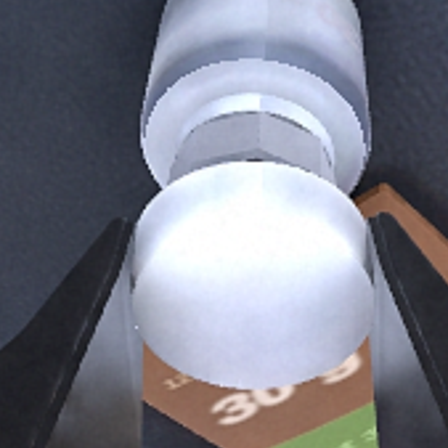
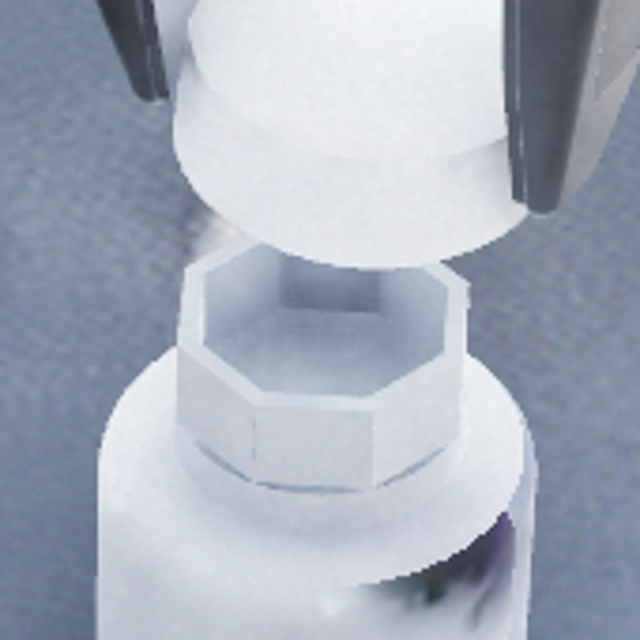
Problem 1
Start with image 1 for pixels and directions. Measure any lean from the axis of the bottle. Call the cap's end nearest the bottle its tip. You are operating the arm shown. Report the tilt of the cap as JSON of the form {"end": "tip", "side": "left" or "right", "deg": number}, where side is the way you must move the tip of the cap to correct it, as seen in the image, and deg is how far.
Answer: {"end": "tip", "side": "right", "deg": 3.3}
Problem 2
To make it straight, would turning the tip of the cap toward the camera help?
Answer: Yes
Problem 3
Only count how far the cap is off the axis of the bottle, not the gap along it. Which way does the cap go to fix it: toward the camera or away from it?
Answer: Away from the camera, 5.2 mm.
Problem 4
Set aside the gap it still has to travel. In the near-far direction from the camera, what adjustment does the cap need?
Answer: Move it farther from the camera.
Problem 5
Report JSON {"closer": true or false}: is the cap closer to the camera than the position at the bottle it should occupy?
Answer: {"closer": true}
